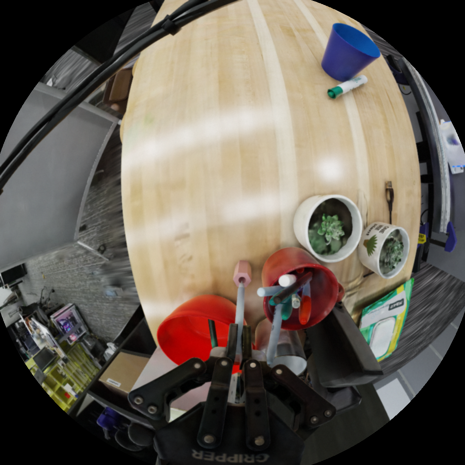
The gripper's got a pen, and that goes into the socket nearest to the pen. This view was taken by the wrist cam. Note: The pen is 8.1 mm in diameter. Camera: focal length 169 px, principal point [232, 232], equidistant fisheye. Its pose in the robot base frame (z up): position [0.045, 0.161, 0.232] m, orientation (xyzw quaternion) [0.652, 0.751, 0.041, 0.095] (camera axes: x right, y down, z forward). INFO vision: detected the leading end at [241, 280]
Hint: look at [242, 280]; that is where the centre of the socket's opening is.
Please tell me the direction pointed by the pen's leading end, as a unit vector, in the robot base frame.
[-0.31, -0.04, -0.95]
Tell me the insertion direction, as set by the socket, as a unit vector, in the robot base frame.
[0.00, 0.00, -1.00]
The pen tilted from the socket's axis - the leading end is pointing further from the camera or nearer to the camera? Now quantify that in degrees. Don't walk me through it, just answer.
Nearer, 18°
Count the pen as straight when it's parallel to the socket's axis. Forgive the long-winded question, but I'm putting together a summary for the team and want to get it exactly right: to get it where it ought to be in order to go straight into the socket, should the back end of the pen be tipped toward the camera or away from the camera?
Toward
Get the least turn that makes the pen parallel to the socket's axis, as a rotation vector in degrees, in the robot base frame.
[2, -18, 0]
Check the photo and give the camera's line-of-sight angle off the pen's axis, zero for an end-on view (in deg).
45°
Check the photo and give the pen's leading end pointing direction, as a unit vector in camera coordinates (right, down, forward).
[0.08, -0.48, 0.87]
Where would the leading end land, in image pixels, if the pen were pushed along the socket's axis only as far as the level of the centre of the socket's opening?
[241, 280]
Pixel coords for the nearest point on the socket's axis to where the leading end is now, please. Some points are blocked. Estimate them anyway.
[242, 280]
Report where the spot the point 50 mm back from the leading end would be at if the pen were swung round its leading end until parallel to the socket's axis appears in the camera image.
[239, 303]
